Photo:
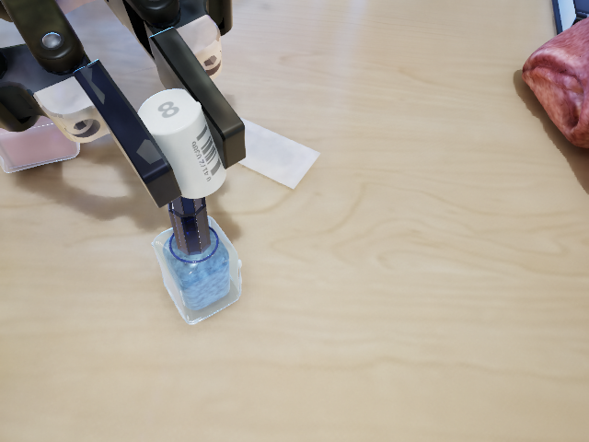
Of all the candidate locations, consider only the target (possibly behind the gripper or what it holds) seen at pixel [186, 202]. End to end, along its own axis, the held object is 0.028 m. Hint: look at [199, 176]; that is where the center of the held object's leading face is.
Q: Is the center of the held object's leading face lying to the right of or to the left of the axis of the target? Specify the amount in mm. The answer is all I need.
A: 5.1 mm right

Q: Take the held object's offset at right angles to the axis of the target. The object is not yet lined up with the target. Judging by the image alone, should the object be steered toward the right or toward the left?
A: Toward the left

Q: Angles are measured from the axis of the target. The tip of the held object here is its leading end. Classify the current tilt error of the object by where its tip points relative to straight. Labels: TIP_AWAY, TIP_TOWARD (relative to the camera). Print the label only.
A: TIP_AWAY

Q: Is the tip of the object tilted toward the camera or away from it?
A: away

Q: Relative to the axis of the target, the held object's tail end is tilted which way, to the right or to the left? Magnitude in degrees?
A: 11.6 deg left

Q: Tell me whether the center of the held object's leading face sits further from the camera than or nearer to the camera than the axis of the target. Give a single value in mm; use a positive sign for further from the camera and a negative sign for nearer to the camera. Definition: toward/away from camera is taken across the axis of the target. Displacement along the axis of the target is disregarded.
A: -2.8

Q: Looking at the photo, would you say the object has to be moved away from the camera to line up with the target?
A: Yes
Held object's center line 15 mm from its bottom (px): [183, 143]
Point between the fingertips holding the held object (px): [200, 166]
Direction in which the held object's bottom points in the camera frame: [0.10, 0.54, 0.84]
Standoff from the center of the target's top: 15.0 mm
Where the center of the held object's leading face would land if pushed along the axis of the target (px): [203, 206]
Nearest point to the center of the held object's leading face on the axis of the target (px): [181, 172]
